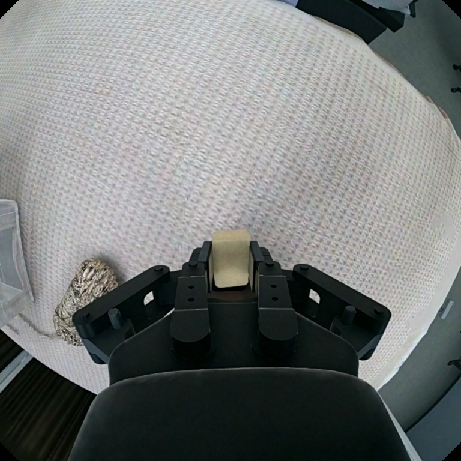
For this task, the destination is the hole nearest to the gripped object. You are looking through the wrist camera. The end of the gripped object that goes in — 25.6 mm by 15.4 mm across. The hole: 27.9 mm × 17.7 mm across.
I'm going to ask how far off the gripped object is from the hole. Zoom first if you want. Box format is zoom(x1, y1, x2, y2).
zoom(170, 220, 270, 320)
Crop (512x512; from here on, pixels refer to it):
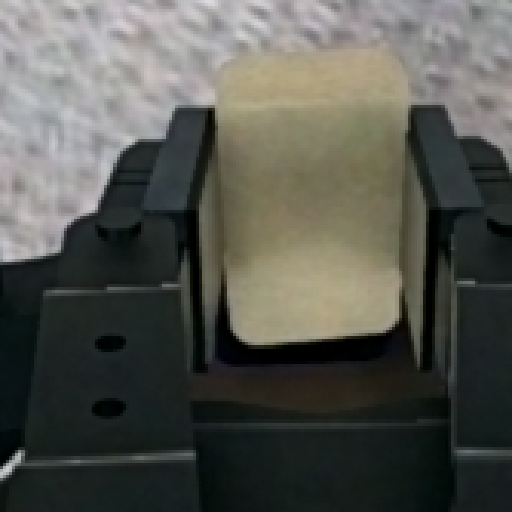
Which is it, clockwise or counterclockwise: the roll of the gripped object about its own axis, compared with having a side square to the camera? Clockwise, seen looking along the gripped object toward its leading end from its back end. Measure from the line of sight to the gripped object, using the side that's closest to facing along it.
counterclockwise
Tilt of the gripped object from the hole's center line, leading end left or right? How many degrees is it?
0°
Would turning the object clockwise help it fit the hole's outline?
Yes.
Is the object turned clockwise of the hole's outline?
No.
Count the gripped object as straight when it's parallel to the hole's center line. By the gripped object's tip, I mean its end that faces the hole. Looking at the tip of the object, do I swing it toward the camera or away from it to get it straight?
Away
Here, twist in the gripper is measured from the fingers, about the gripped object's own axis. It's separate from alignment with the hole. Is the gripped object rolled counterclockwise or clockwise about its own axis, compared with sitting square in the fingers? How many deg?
counterclockwise, 7°
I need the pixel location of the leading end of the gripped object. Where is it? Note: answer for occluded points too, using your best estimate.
(312, 310)
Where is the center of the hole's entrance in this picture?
(301, 322)
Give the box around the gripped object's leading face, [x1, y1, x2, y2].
[228, 273, 396, 349]
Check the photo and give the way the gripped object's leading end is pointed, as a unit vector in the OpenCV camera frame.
[0.00, 0.87, 0.49]
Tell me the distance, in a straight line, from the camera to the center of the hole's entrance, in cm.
17.2 cm
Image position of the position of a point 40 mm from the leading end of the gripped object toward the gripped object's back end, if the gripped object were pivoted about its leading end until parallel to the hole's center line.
(309, 90)
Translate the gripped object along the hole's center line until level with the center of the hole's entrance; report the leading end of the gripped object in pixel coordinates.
(312, 321)
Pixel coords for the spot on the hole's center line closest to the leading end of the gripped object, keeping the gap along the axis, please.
(300, 311)
